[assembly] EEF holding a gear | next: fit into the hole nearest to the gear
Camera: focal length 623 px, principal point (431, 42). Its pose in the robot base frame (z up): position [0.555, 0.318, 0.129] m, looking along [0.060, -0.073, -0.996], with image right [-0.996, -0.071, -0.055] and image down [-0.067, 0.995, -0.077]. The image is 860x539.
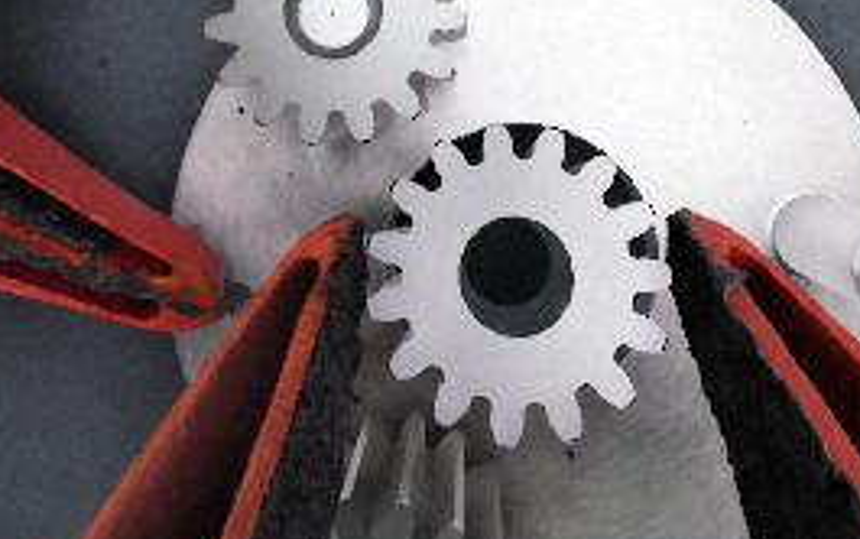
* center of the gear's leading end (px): (507, 260)
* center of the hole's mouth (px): (520, 258)
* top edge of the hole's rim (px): (519, 123)
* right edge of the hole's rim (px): (657, 260)
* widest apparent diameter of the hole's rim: 276 px
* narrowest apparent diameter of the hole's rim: 264 px
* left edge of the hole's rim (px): (387, 256)
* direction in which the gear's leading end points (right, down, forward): [0.07, 0.26, 0.96]
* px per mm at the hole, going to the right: 5.3
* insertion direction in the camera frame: [0.05, 0.08, 1.00]
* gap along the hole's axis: 8 mm
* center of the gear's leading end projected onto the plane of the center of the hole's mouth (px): (504, 248)

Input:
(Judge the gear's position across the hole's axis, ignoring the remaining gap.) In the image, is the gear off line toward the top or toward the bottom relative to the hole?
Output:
Toward the top

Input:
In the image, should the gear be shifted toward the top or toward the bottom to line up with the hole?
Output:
Toward the bottom

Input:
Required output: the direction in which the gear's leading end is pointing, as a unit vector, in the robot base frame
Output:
[-0.03, 0.18, -0.98]

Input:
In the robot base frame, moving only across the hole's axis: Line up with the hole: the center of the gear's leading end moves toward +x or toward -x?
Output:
-x

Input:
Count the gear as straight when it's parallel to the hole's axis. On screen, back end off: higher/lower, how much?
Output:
Higher, 10°

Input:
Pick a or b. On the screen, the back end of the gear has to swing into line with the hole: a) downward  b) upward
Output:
a

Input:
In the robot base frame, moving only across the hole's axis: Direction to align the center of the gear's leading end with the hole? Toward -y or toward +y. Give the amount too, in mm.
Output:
+y, 2 mm

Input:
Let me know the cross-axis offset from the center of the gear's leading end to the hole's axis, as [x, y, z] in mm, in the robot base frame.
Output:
[-3.2, 1.7, 0.0]
